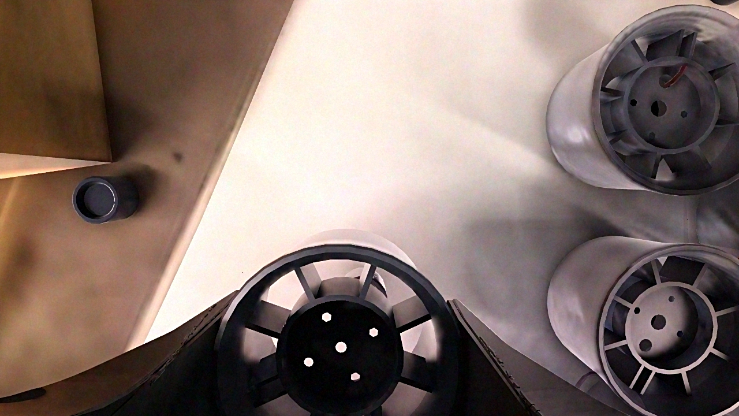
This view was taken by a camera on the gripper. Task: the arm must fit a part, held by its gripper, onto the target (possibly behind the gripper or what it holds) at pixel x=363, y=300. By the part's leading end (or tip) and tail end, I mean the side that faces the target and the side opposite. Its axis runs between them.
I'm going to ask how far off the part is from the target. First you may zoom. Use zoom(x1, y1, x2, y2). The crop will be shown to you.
zoom(220, 176, 460, 416)
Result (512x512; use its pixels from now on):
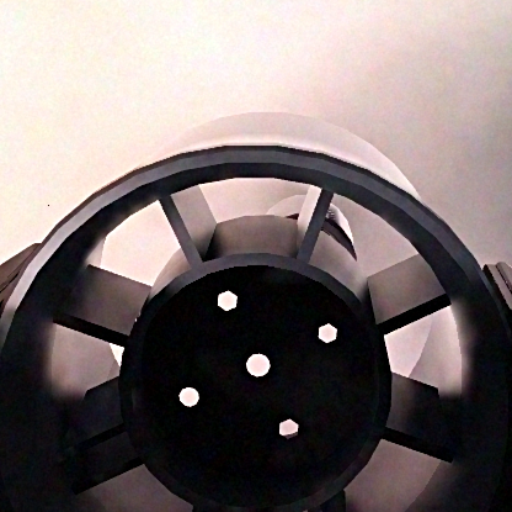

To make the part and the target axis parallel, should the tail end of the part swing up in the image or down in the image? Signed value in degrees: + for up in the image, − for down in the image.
1

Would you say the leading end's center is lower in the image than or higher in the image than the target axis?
higher

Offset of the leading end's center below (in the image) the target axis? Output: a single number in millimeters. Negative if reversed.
-2.6

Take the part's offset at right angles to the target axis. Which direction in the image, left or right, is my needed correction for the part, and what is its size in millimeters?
Right, 5.6 mm

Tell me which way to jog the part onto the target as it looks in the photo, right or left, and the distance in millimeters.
Right, 5.6 millimeters

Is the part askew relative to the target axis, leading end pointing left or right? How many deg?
0 deg

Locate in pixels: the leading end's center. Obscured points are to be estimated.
[267, 288]

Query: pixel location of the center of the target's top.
[305, 265]

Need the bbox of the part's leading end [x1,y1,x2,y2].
[90, 111, 444, 460]

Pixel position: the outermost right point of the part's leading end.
[445, 287]

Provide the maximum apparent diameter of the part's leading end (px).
355 px

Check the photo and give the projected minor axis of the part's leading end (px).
347 px

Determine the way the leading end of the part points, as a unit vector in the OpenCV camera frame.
[-0.01, -0.08, 1.00]

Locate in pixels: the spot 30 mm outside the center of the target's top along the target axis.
[306, 313]

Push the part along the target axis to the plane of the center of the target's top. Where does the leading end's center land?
[271, 250]

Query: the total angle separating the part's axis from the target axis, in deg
1 deg
